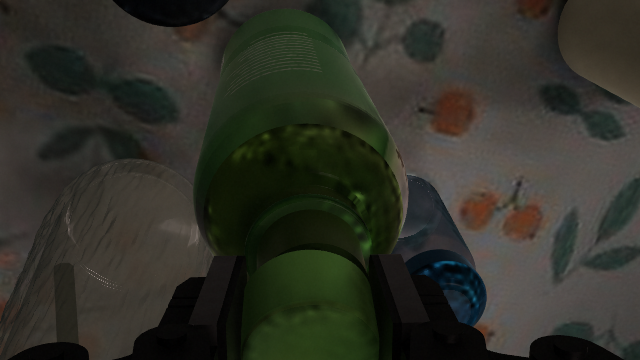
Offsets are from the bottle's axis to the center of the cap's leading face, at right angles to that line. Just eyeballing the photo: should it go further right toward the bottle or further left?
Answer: It should go further right.
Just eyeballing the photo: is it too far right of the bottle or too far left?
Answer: It's too far left.
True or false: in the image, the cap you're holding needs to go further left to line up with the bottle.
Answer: False
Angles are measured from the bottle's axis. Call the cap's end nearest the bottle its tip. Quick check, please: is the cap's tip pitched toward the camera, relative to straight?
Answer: Yes
